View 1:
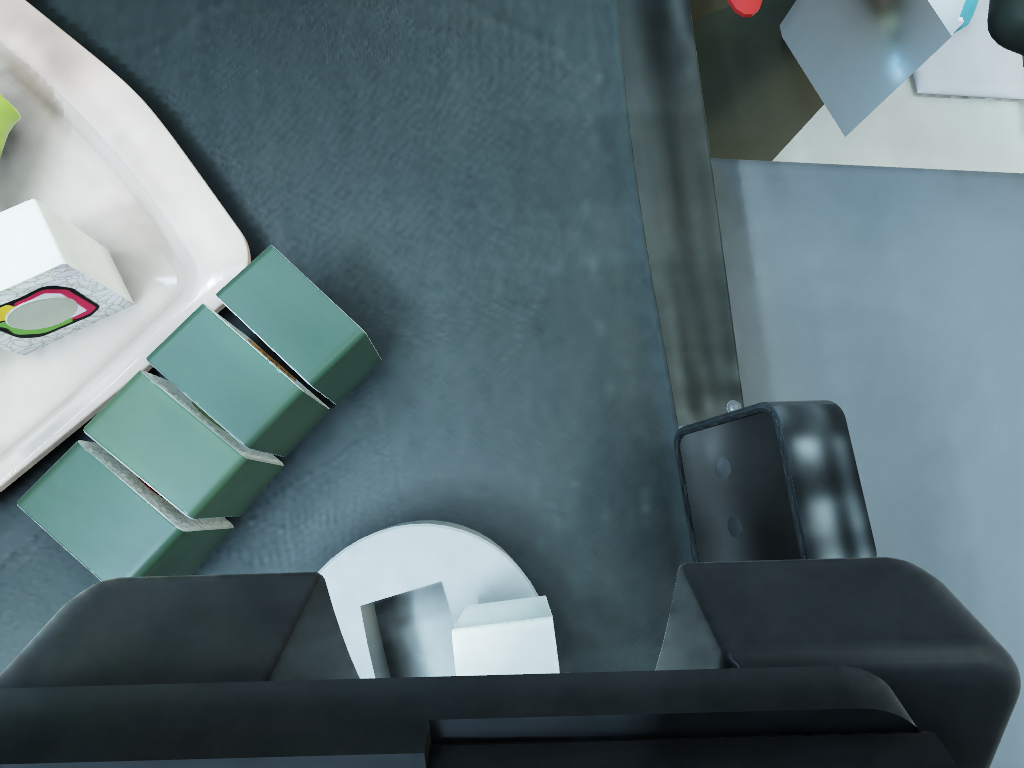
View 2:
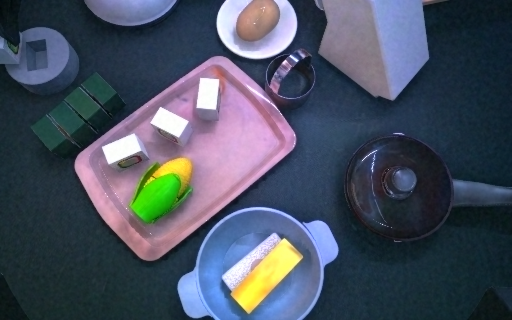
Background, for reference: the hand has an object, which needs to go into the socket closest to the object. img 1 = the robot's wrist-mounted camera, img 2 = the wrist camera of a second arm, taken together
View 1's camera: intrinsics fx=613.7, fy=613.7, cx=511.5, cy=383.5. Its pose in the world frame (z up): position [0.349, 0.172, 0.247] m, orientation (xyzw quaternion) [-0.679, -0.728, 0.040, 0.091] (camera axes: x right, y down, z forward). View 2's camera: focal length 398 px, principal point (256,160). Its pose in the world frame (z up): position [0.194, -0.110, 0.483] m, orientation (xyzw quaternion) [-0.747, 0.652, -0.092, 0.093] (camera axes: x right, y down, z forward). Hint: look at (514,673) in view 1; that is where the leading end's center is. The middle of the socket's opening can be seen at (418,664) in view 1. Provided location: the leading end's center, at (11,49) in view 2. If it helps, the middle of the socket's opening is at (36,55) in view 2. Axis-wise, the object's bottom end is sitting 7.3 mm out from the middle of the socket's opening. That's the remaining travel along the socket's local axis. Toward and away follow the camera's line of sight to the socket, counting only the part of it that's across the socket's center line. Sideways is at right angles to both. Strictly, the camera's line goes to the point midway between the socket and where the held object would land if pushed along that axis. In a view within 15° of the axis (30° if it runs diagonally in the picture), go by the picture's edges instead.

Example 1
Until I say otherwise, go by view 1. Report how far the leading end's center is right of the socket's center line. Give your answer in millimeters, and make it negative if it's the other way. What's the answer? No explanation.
25.1
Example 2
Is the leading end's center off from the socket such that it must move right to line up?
no
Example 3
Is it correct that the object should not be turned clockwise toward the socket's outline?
Yes
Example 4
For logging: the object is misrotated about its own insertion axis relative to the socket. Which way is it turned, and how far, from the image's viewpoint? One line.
clockwise 9 degrees
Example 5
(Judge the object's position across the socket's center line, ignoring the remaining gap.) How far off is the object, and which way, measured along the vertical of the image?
0.9 mm toward the bottom
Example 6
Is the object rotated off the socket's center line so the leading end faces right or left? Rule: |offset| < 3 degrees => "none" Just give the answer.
right
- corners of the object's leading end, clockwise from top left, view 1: (466,605), (545,595), (564,745), (481,756)
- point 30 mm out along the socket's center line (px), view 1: (408,701)
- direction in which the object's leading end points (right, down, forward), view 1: [0.01, 0.21, 0.98]
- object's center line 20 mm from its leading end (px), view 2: (2,40)
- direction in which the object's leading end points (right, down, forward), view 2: [-0.11, 0.22, 0.97]
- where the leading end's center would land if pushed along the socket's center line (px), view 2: (15,52)
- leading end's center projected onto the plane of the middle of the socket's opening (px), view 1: (512,666)
